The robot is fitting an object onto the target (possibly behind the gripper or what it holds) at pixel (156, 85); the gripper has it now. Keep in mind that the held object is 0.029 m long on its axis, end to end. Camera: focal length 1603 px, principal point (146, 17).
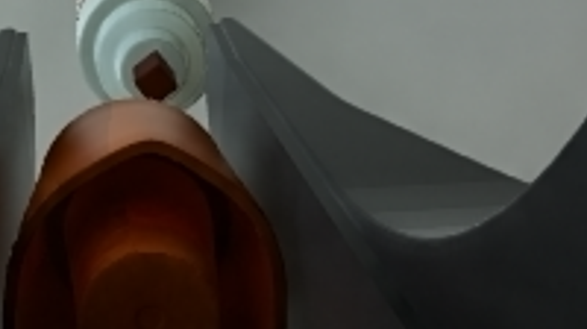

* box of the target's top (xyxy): [132, 62, 180, 109]
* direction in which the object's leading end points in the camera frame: [-0.04, -0.18, 0.98]
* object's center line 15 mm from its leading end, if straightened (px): (139, 249)
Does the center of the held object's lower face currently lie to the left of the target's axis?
yes
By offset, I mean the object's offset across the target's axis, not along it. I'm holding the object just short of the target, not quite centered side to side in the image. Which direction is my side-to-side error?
Leftward.
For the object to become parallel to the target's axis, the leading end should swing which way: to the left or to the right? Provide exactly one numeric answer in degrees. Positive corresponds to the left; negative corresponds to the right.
-0.1
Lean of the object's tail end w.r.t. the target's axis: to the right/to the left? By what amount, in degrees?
0.1° right
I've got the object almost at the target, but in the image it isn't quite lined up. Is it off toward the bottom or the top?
top
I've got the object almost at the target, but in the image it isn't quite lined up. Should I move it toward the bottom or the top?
bottom
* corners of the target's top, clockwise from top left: (132, 84), (157, 62), (180, 86), (154, 109)
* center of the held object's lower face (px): (133, 189)
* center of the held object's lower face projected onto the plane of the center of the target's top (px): (121, 73)
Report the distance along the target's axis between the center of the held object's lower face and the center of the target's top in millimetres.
Hard to tell when looking along the axis: about 28 to 46 mm. A look from the side would settle it.
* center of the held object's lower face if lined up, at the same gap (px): (180, 205)
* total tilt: 0.1°
